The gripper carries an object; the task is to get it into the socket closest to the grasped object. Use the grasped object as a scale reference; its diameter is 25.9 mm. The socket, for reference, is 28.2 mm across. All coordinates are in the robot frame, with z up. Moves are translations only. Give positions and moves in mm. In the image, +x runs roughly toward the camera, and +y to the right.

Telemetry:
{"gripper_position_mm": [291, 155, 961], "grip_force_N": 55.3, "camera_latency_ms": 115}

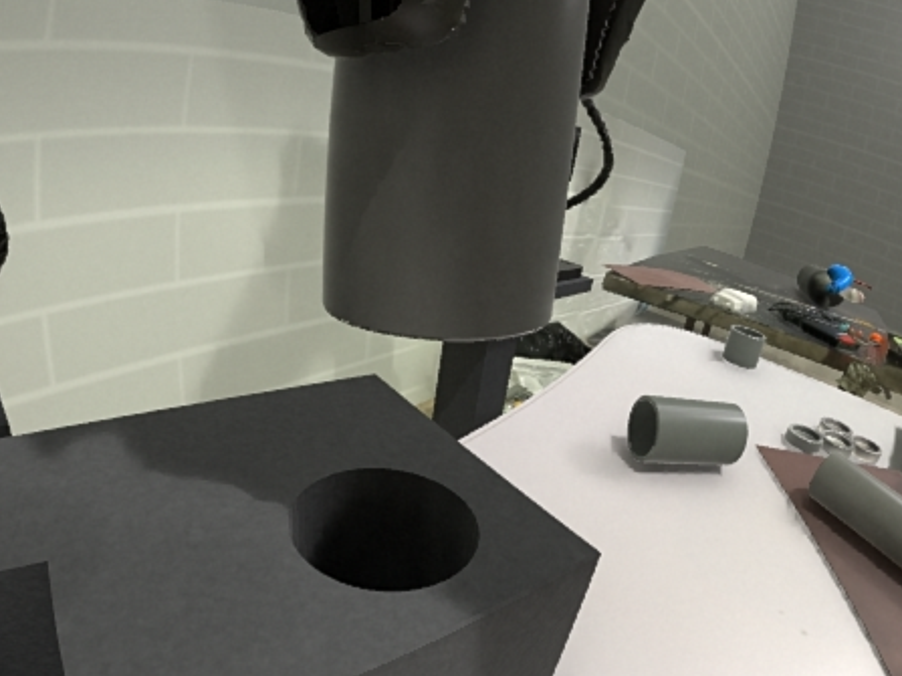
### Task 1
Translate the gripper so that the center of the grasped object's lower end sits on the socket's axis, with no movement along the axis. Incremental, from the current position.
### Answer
[-3, -4, 0]
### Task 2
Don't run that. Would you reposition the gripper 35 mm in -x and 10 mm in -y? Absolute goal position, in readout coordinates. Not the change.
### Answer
[256, 145, 961]
